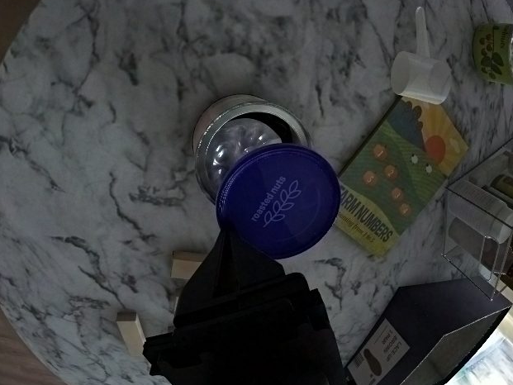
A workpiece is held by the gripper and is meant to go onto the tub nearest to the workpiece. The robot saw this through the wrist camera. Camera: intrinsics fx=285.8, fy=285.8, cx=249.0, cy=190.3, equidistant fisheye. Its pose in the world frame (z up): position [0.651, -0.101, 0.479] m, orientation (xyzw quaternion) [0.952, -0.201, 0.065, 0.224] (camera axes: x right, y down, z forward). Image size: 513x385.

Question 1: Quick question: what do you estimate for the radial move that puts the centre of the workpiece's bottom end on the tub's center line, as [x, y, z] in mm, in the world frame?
[-2.5, 29.2, 0.0]
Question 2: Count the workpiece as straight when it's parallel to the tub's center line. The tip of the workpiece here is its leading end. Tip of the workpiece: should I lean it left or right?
Left.
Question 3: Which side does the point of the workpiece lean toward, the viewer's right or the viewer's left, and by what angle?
The viewer's right, 4.7°
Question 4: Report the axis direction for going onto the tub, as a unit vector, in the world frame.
[0.00, 0.00, -1.00]
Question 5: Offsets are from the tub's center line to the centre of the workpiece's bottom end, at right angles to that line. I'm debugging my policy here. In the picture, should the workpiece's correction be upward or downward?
Upward
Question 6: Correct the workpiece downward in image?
No
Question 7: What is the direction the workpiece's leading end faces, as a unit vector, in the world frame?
[0.08, -0.02, -1.00]
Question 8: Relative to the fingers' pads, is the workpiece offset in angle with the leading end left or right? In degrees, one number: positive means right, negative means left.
-0.9
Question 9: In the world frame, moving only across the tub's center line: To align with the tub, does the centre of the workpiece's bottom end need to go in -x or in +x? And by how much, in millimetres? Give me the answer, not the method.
-x, 2.5 mm
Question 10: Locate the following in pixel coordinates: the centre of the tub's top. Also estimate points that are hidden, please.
(256, 162)
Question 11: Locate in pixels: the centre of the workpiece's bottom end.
(279, 204)
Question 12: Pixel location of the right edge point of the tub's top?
(313, 159)
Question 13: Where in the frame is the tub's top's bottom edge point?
(256, 217)
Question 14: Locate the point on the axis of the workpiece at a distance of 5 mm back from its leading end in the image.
(281, 207)
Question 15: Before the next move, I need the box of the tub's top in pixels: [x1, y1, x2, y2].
[194, 100, 313, 217]
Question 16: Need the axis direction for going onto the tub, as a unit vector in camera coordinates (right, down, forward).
[-0.21, -0.40, 0.89]
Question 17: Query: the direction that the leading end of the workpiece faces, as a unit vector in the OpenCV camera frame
[-0.13, -0.41, 0.90]
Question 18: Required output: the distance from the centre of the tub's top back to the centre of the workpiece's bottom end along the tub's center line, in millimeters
13.9 mm
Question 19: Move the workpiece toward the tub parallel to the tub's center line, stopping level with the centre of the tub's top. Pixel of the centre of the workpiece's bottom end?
(273, 195)
